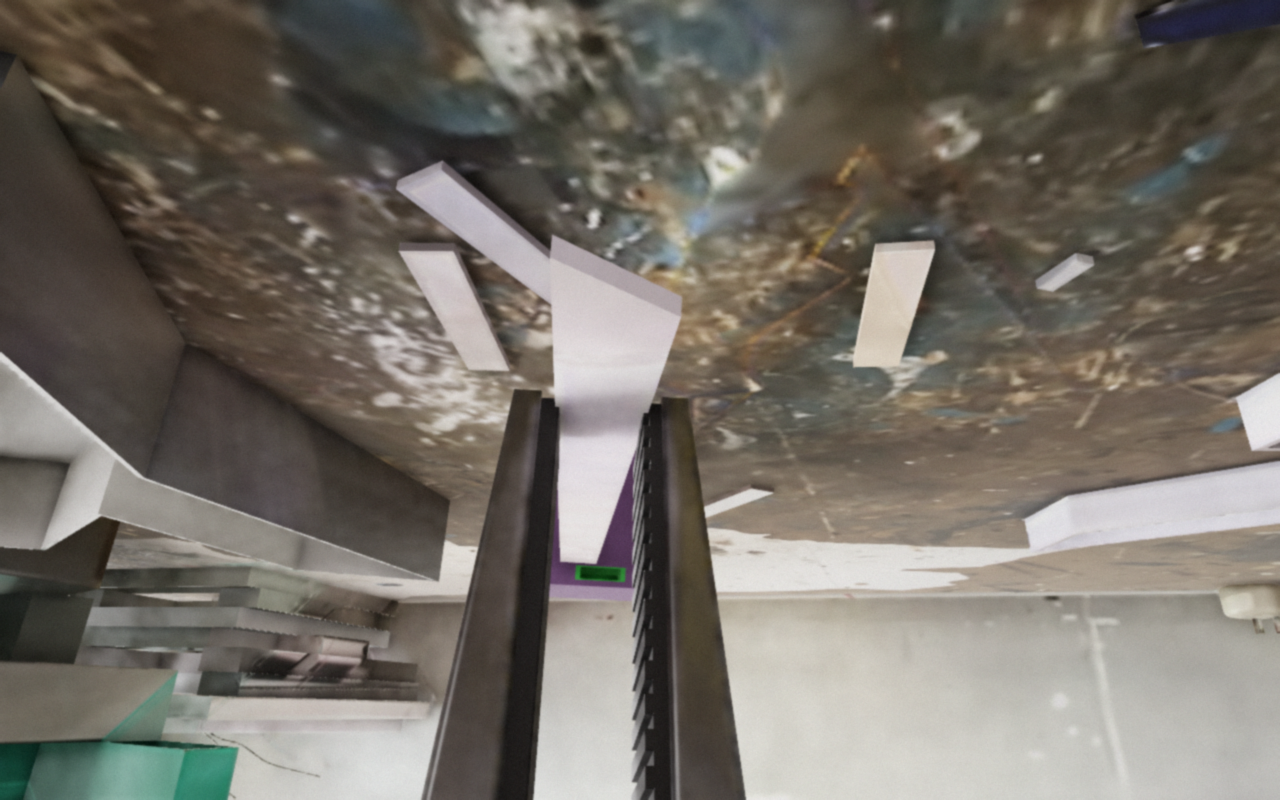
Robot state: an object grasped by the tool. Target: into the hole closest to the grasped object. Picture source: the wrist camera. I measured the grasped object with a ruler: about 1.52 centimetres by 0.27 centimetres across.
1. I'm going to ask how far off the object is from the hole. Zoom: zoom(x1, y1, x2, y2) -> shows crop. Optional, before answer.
zoom(480, 490, 630, 640)
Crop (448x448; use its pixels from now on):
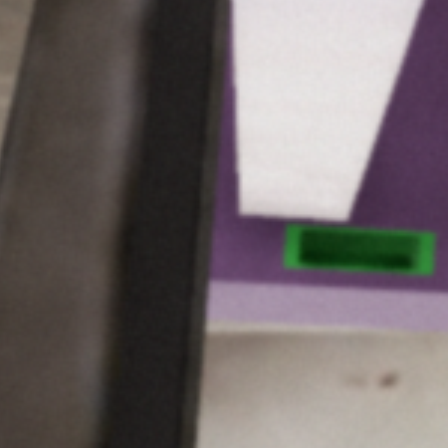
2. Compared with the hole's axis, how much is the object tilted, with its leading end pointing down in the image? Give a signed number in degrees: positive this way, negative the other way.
-3
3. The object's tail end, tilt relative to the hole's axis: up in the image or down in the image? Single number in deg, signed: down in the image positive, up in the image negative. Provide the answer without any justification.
3
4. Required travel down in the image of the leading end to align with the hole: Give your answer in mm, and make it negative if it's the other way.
5
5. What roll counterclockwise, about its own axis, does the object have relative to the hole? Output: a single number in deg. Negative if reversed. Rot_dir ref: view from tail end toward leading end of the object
0
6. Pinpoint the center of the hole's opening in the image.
[359, 249]
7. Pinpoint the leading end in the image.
[294, 207]
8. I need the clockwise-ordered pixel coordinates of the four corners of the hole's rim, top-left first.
[300, 229], [420, 236], [419, 270], [298, 263]
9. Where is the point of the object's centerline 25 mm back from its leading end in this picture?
[297, 183]
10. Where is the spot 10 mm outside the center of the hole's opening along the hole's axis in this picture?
[363, 238]
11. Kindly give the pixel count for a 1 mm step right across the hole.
7.0
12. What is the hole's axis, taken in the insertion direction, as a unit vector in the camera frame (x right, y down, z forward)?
[-0.10, 0.38, 0.92]
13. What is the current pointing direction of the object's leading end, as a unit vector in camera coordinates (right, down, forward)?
[-0.10, 0.33, 0.94]
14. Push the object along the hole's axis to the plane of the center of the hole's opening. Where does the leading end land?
[293, 213]
